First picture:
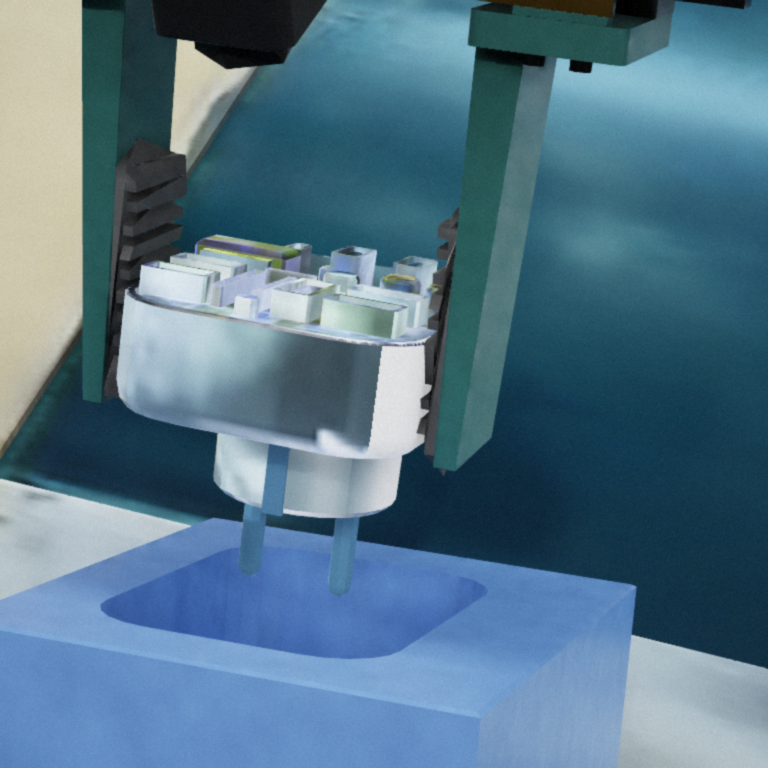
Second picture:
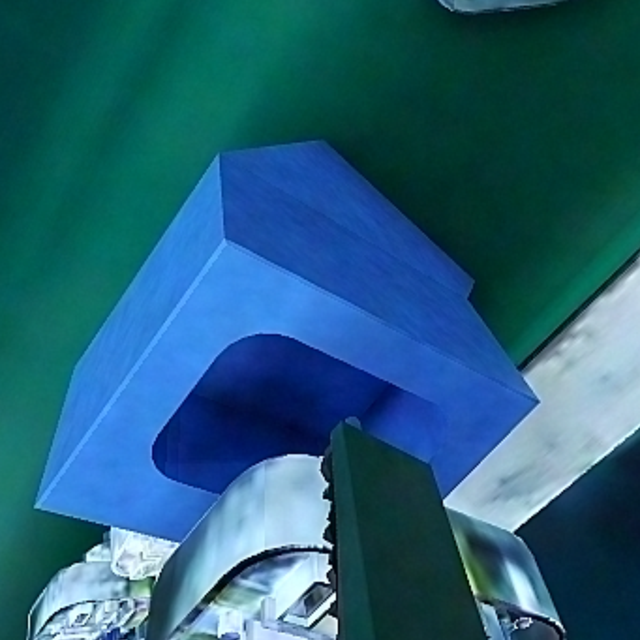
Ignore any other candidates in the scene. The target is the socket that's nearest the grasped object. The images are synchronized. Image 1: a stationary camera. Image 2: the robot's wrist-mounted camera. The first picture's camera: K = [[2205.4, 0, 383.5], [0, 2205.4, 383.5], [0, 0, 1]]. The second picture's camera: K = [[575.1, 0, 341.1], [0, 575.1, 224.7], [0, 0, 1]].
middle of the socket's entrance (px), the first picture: (303, 597)
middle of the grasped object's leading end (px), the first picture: (292, 584)
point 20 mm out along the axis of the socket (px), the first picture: (312, 496)
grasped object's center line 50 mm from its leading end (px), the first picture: (322, 338)
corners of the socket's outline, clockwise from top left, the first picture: (73, 613), (246, 540), (504, 582), (375, 667)
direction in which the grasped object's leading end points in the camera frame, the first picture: [-0.12, 0.97, 0.21]
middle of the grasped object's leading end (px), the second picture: (332, 439)
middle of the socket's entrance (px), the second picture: (310, 442)
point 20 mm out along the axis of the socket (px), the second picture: (322, 500)
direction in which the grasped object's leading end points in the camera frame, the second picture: [-0.12, -0.46, 0.88]
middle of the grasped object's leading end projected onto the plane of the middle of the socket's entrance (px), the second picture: (332, 437)
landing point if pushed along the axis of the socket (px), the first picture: (292, 588)
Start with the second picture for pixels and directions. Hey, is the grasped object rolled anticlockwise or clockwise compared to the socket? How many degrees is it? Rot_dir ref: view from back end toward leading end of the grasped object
anticlockwise, 2°
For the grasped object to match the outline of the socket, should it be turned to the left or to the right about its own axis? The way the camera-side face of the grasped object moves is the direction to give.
right
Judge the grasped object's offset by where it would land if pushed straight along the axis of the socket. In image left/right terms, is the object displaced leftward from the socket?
No
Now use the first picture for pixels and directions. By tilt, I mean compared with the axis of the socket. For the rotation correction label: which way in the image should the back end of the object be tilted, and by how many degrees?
Left, 2°
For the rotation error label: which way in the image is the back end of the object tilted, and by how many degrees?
Right, 2°
